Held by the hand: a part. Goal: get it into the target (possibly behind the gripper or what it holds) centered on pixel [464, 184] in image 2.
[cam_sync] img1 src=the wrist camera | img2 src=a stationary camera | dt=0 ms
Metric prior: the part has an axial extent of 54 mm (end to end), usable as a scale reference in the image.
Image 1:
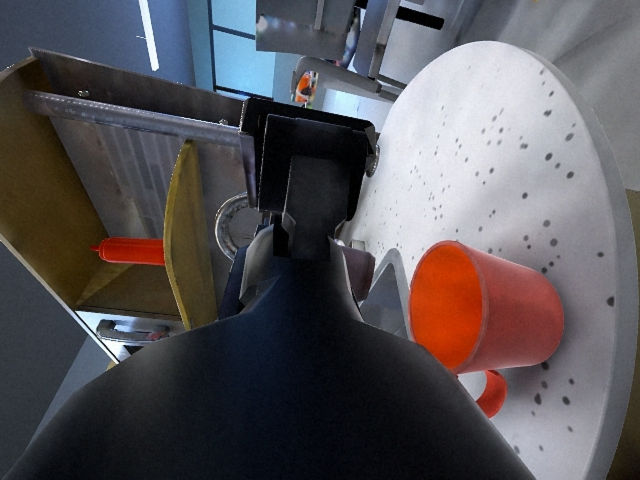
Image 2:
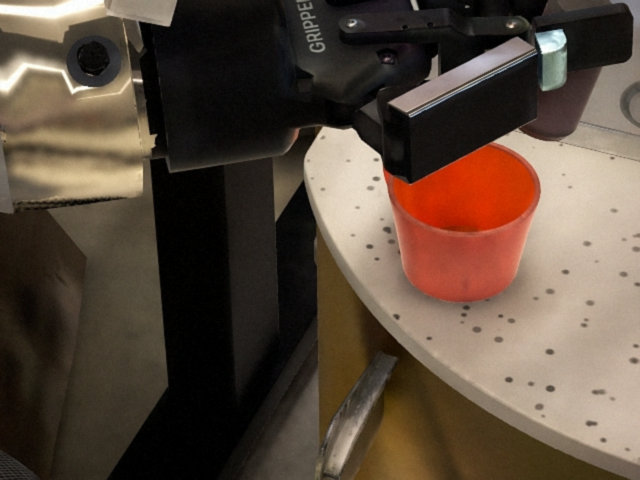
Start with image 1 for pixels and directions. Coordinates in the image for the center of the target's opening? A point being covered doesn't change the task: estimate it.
[438, 303]
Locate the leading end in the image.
[370, 278]
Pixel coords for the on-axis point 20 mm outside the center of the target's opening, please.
[396, 298]
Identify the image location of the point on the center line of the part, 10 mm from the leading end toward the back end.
[352, 274]
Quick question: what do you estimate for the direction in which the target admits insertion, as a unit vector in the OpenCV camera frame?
[0.98, 0.15, 0.15]
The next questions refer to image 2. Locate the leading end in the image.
[539, 121]
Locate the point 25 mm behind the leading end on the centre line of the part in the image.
[561, 68]
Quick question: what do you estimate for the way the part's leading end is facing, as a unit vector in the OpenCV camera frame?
[-0.27, 0.75, 0.60]
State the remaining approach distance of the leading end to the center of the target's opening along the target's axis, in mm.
22.8 mm
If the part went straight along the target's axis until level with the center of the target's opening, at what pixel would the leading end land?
[535, 168]
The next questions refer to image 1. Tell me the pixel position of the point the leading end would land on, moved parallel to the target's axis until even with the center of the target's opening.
[409, 284]
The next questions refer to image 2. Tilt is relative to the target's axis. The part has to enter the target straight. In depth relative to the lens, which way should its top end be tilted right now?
Toward the lens
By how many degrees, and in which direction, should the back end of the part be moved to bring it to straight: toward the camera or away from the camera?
4°, toward the camera
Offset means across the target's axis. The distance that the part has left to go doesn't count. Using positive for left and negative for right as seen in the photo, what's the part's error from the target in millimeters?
-26.7 mm
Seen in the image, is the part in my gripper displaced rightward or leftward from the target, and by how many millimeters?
Rightward, 26.7 mm
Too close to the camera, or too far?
Too far.
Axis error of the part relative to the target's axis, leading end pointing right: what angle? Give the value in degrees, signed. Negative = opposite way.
-15
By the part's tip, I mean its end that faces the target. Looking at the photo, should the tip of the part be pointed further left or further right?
It should be pointed further right.
